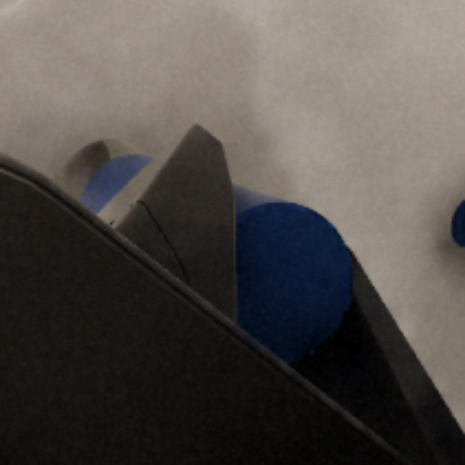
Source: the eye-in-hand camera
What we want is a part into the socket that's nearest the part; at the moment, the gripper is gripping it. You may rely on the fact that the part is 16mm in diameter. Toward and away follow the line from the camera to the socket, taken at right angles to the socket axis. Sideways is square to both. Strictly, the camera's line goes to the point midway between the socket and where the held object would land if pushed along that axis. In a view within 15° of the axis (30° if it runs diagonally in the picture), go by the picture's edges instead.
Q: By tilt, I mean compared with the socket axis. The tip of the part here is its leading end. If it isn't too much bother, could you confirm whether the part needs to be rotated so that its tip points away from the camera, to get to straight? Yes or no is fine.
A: No
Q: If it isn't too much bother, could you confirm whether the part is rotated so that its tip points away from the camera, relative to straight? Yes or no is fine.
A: Yes
